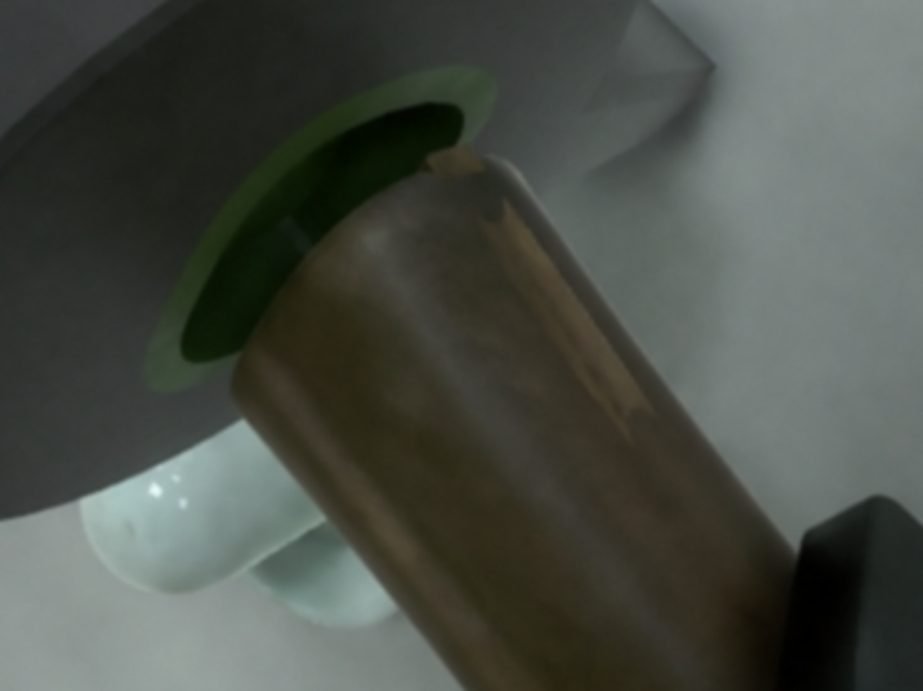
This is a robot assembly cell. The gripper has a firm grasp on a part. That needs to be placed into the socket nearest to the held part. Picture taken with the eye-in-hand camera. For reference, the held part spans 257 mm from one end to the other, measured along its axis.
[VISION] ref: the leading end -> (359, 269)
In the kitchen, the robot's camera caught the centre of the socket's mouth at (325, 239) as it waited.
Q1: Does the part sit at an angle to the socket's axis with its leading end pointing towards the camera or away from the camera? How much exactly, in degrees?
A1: 0 deg
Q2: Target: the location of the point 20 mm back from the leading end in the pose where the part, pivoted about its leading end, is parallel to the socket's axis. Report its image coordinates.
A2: (500, 438)
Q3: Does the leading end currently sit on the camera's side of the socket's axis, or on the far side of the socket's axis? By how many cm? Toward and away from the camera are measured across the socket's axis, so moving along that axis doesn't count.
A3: 0.30 cm to the camera's side
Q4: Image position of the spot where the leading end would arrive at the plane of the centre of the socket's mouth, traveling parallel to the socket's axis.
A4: (324, 227)
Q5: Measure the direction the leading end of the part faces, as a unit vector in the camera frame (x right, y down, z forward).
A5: [-0.63, -0.75, 0.21]
